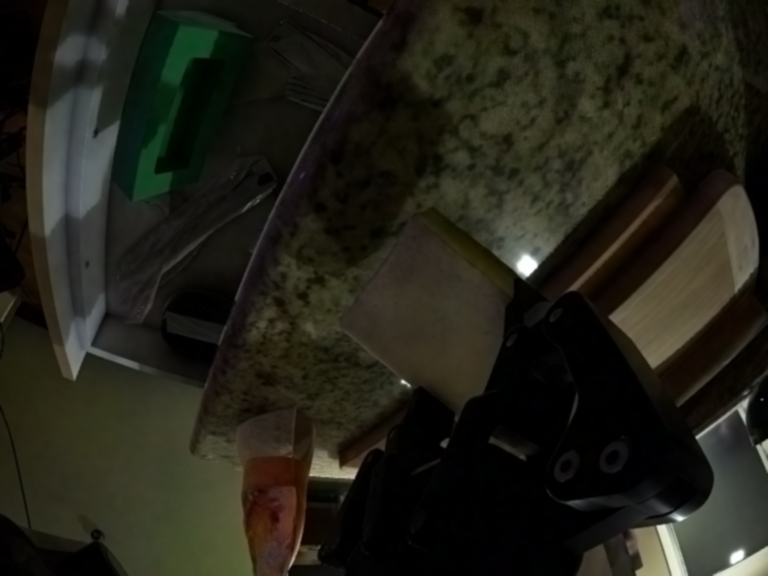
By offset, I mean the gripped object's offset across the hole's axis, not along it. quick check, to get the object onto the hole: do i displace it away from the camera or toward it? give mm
away from the camera, 5.0 mm
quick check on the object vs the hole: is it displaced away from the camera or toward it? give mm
toward the camera, 5.0 mm
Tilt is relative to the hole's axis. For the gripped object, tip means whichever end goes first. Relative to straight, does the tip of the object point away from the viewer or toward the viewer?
away
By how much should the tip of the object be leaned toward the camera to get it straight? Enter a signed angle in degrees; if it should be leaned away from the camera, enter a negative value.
4°
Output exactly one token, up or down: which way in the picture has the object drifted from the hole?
up
